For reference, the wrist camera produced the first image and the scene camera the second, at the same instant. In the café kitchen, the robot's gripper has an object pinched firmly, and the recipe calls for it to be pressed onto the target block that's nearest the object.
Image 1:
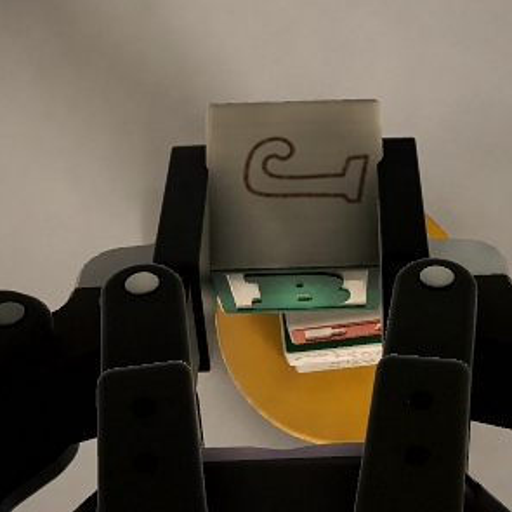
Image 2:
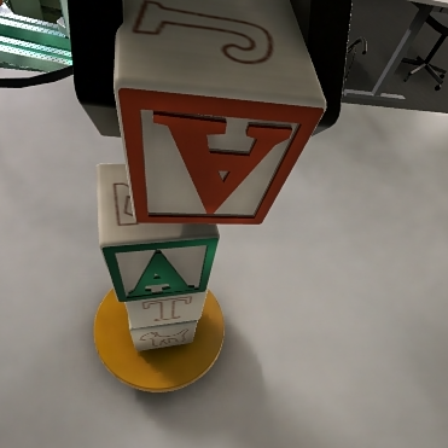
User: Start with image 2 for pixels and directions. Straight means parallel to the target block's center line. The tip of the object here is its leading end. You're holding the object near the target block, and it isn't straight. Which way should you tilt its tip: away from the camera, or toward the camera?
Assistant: toward

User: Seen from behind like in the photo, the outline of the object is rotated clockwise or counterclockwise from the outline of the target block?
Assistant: clockwise

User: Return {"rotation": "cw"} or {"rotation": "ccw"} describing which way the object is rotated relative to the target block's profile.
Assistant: {"rotation": "cw"}

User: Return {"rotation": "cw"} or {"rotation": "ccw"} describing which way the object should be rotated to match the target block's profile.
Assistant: {"rotation": "ccw"}

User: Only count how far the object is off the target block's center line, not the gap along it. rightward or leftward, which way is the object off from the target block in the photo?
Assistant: rightward

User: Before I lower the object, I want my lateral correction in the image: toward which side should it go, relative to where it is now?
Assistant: The left.

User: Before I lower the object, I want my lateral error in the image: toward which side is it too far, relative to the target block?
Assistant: The right.
